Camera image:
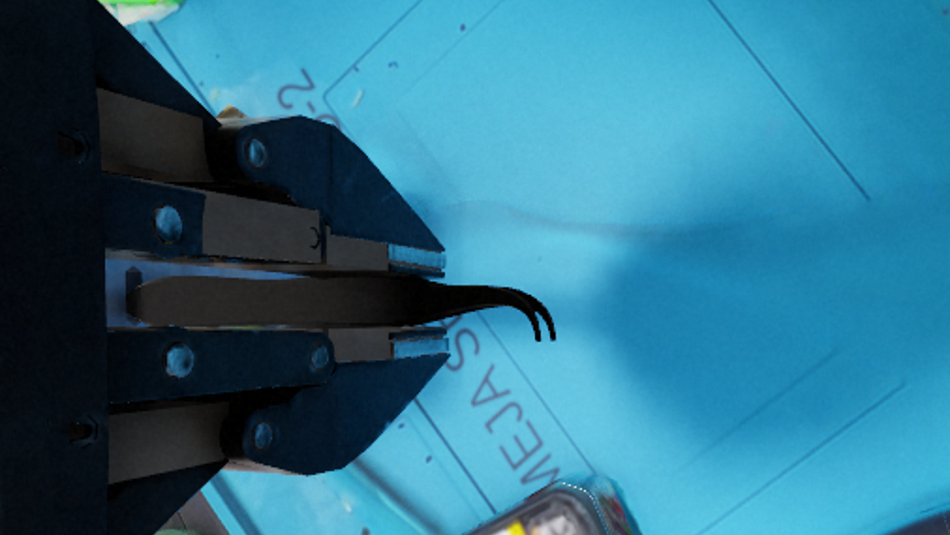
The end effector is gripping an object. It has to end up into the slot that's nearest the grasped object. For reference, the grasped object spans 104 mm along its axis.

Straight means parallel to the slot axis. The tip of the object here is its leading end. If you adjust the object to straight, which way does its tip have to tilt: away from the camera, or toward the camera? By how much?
Toward the camera, 4 degrees

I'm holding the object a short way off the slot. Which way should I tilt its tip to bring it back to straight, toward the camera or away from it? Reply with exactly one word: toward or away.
toward

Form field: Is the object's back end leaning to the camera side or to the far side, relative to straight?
The back end leans 4° to the camera side.

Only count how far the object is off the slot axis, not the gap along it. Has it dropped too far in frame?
Yes

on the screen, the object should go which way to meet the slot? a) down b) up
b

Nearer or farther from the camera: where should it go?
farther

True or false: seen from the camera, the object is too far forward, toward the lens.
True

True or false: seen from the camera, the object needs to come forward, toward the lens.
False
